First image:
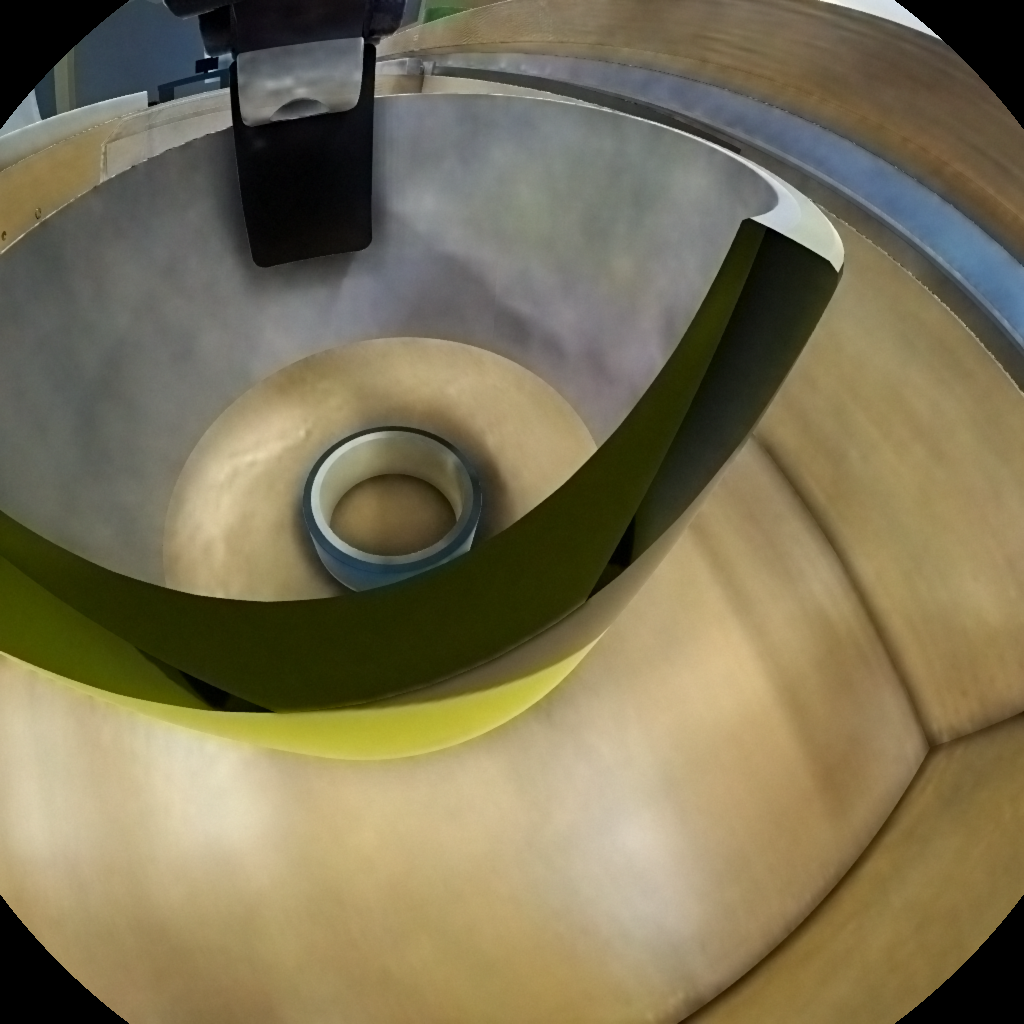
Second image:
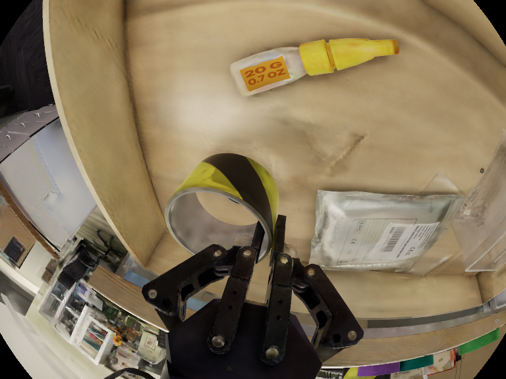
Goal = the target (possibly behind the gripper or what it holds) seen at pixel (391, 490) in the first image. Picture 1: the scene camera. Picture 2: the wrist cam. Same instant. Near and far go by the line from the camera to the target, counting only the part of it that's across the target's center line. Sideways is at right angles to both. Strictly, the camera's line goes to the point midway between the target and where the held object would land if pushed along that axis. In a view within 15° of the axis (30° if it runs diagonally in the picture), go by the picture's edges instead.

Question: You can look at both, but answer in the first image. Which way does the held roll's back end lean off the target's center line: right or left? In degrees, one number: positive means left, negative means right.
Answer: 7
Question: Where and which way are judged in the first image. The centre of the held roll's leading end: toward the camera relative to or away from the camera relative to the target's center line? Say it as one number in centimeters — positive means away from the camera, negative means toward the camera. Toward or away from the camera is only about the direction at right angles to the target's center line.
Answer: -0.4
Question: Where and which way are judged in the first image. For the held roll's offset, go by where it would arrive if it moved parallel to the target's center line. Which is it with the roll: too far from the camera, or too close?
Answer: Too close to the camera, 4 mm.
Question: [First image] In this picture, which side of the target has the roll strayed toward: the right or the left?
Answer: It has strayed toward the left.
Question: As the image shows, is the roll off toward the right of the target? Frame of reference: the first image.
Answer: No
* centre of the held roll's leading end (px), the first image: [369, 475]
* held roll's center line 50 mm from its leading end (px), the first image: [300, 147]
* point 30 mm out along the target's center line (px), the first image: [390, 361]
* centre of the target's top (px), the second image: [239, 192]
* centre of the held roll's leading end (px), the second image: [232, 195]
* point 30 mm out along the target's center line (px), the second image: [230, 213]
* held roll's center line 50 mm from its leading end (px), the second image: [215, 232]
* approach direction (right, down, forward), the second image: [0.23, -0.64, 0.74]
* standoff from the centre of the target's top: 1.1 cm
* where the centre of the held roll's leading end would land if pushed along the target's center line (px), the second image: [236, 188]
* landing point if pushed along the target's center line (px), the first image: [372, 511]
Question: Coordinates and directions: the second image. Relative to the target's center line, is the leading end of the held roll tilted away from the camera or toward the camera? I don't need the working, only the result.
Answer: away
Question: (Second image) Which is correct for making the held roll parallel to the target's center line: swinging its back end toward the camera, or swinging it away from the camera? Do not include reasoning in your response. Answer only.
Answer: away
